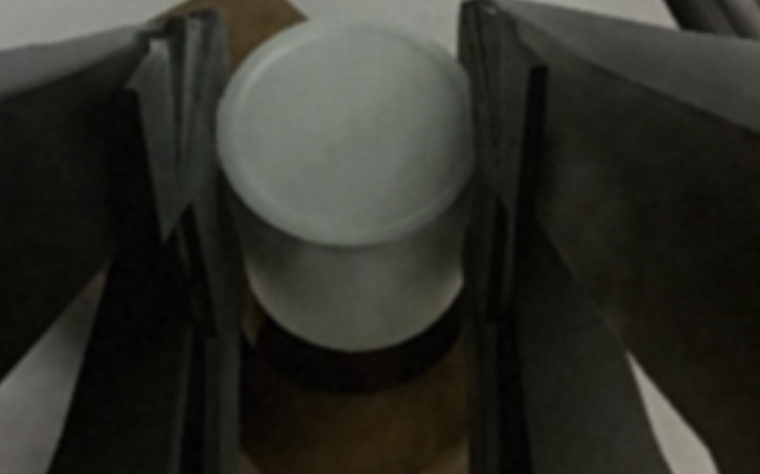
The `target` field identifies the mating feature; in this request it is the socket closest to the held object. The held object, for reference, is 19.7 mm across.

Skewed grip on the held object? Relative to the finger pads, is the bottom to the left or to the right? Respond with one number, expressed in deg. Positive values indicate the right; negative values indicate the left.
0.5
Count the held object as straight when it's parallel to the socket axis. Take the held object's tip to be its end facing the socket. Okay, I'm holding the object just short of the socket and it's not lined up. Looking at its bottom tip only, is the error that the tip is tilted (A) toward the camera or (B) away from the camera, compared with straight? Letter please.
B
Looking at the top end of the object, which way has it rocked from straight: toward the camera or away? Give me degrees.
Toward the camera, 11.3°
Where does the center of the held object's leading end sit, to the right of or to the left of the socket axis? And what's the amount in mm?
0.5 mm right
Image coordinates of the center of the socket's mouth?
[354, 287]
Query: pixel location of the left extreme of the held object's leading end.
[243, 250]
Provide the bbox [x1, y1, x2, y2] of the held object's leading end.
[243, 143, 469, 351]
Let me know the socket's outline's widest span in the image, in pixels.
235
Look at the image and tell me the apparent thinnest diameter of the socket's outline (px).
199
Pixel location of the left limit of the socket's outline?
[237, 295]
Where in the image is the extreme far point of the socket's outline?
[347, 194]
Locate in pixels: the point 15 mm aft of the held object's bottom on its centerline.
[351, 162]
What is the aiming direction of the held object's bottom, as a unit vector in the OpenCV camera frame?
[0.01, 0.47, 0.88]
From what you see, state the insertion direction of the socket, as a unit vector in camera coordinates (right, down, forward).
[0.03, 0.64, 0.77]
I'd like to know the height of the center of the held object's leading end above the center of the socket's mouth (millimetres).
6.9
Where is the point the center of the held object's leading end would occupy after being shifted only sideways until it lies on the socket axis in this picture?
[351, 244]
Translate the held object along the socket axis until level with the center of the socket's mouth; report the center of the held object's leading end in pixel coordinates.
[359, 284]
